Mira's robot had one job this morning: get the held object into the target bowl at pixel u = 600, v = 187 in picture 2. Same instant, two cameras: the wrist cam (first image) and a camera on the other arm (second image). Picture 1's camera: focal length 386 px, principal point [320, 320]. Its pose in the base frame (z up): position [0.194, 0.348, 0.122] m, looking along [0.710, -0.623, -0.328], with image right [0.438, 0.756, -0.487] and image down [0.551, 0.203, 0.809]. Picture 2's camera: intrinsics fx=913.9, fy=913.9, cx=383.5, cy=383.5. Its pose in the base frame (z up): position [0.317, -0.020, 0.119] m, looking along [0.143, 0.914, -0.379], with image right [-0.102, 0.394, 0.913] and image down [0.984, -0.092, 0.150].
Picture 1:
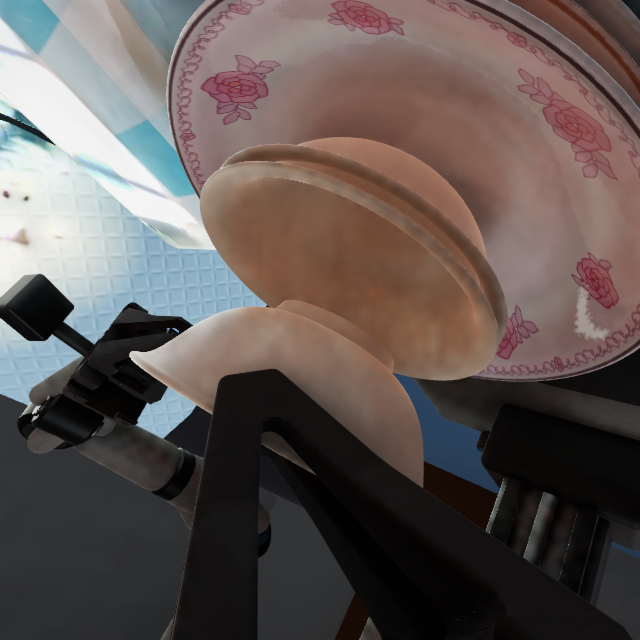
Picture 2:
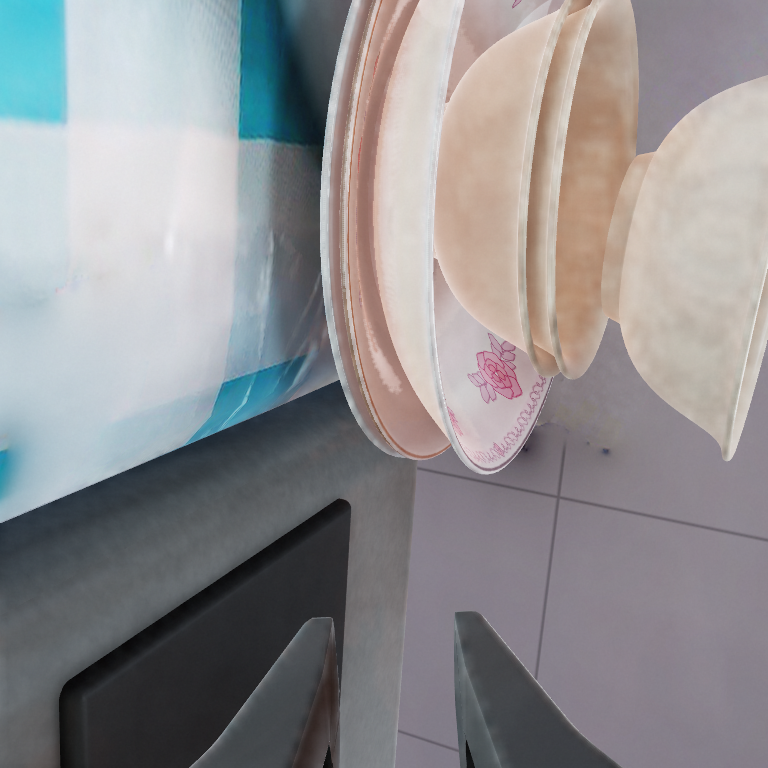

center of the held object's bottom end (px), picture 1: [336, 335]
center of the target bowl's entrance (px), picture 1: [333, 294]
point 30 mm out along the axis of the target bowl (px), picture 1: [291, 363]
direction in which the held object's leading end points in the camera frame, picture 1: [0.48, -0.84, 0.26]
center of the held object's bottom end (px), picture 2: [624, 237]
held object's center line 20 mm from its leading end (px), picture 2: [693, 248]
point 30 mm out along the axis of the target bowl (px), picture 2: [705, 194]
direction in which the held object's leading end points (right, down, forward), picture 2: [-0.89, -0.22, 0.40]
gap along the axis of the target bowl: 9 mm
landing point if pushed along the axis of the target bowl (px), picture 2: [594, 234]
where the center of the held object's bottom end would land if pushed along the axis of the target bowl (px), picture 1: [347, 315]

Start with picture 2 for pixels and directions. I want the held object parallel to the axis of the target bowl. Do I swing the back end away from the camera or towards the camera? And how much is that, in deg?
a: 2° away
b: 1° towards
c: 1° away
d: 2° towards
a

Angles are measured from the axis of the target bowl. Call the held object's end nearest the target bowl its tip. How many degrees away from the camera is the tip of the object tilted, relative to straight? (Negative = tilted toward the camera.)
2°

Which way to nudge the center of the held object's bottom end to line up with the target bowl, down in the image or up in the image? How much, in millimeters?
14 mm up

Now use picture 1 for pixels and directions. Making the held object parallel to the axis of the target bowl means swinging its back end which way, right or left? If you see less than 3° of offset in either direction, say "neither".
neither
